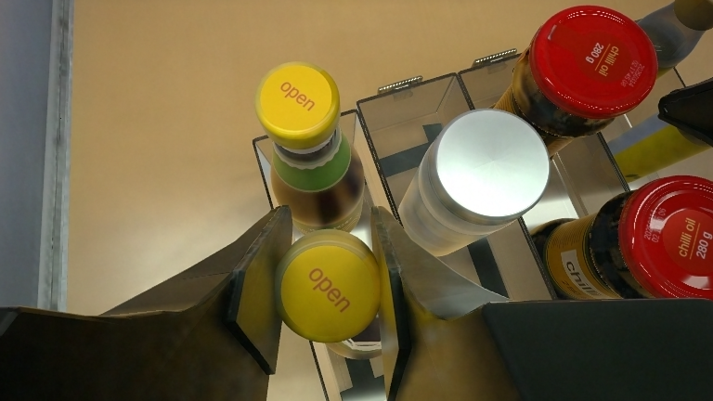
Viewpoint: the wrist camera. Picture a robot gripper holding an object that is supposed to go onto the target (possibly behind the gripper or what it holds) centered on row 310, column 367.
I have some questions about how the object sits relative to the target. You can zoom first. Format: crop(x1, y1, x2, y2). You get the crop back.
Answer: crop(200, 131, 470, 401)
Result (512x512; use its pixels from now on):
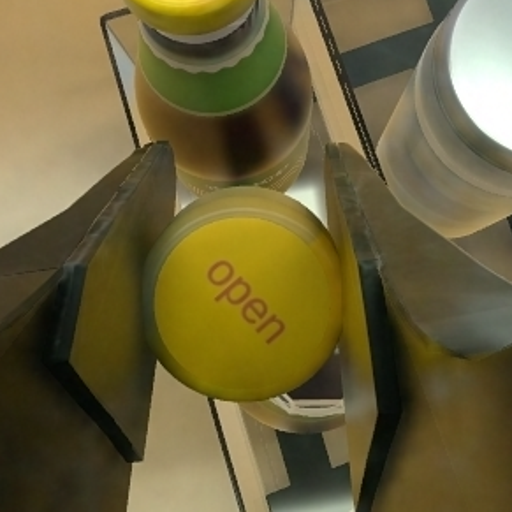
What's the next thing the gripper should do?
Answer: Tilt the object's rear end 18° up in the image, pivoting on its leading end. Shift the object 13 mm right and 10 mm down in the image. Then slide it straight on.
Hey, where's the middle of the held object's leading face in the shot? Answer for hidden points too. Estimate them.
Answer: (246, 281)
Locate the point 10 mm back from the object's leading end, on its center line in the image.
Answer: (243, 298)
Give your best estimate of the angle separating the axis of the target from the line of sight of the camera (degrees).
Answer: 3°
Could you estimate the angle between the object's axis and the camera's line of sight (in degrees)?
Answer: 16°
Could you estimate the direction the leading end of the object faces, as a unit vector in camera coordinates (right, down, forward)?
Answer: [-0.02, -0.08, 1.00]
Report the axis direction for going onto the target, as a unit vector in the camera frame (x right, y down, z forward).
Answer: [-0.01, 0.24, 0.97]
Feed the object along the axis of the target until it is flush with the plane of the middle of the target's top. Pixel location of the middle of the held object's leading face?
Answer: (248, 283)
